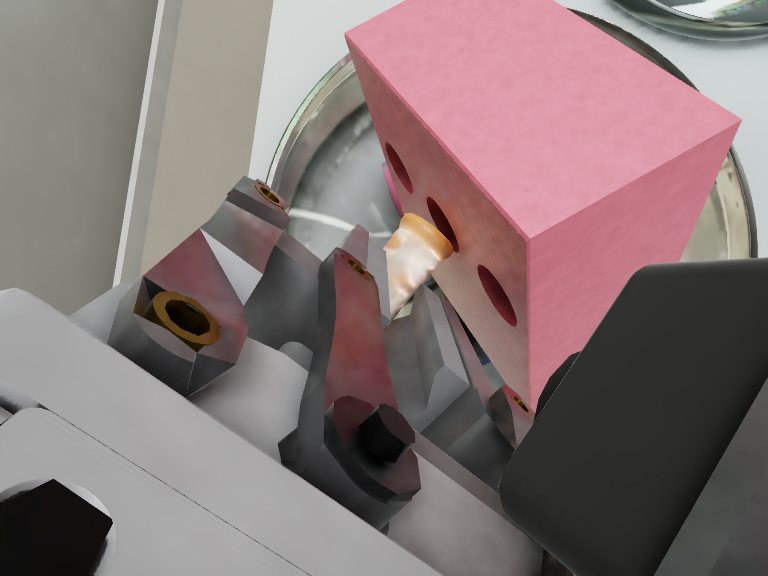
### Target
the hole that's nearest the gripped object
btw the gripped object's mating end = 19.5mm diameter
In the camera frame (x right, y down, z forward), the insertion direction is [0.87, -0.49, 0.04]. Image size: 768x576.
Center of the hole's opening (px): (442, 225)
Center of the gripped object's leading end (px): (430, 232)
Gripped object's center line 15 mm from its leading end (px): (400, 268)
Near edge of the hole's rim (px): (448, 221)
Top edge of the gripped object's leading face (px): (406, 212)
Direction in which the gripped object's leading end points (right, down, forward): [0.63, -0.77, 0.08]
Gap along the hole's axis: 4.6 mm
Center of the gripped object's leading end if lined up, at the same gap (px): (430, 231)
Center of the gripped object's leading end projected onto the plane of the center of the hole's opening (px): (442, 225)
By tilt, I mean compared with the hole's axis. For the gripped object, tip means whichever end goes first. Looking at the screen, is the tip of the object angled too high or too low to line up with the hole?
Too high
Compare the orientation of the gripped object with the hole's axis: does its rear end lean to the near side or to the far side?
Near side
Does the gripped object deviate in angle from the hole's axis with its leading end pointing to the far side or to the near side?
Far side
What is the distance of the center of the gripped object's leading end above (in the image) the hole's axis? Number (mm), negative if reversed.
-0.1
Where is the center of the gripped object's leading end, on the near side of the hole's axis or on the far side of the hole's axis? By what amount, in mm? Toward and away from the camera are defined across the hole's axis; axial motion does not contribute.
Far side, 0.2 mm
